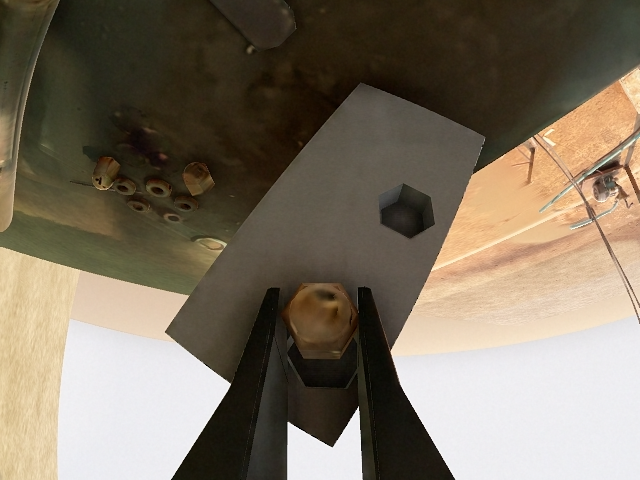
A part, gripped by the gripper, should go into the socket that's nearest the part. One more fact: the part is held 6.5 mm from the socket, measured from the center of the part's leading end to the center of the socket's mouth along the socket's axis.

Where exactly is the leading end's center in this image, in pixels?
[322, 330]
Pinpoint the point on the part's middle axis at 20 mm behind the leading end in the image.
[319, 308]
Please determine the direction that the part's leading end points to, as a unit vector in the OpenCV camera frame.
[0.04, 0.49, 0.87]
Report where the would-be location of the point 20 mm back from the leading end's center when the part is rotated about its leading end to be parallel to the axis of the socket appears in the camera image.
[321, 315]
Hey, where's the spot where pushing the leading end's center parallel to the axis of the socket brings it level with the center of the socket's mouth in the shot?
[322, 333]
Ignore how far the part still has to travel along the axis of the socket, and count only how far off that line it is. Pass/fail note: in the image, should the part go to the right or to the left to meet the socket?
To the right
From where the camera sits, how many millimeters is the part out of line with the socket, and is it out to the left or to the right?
0.7 mm, to the left
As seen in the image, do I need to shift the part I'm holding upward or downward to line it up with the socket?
downward
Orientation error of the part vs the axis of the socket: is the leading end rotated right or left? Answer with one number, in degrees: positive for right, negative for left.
1
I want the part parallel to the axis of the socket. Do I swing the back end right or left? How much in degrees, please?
Right, 1 degree
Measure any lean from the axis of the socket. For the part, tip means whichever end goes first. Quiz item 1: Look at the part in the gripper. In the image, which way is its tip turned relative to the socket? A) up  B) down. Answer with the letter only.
B
